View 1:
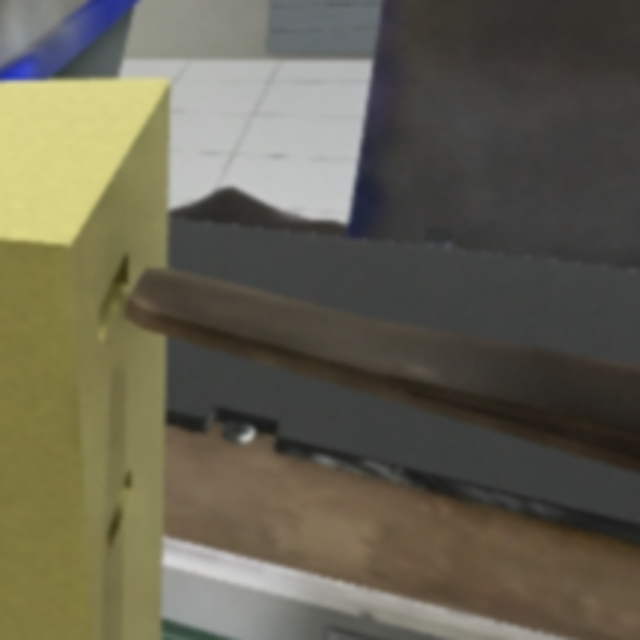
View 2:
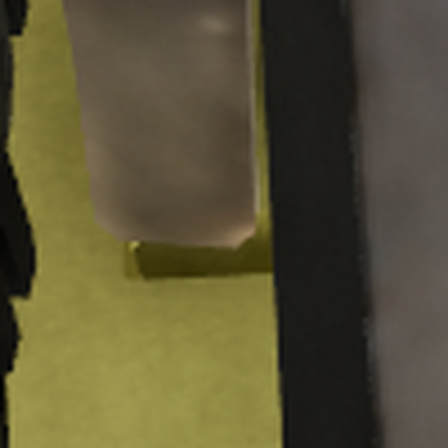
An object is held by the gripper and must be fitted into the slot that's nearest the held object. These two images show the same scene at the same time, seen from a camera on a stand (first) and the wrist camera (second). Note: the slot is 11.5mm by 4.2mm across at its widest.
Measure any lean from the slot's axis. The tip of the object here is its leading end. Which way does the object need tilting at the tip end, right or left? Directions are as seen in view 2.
Right
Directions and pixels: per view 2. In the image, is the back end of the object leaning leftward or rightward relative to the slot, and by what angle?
Rightward, 4°
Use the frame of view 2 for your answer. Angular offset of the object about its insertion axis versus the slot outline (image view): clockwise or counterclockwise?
clockwise
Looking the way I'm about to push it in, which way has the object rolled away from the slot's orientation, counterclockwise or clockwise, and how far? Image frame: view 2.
Clockwise, 7°.
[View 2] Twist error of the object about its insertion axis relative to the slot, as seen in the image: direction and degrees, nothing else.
clockwise 7°
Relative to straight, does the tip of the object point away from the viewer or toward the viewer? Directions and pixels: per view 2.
toward
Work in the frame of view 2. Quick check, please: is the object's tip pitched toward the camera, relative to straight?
Yes
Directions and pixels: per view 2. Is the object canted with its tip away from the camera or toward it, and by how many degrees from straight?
Tip toward the camera, 6°
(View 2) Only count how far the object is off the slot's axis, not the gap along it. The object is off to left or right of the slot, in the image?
Left
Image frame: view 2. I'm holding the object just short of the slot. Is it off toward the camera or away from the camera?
It's off away from the camera.
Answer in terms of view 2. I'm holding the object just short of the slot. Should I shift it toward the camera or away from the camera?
I should shift it toward the camera.
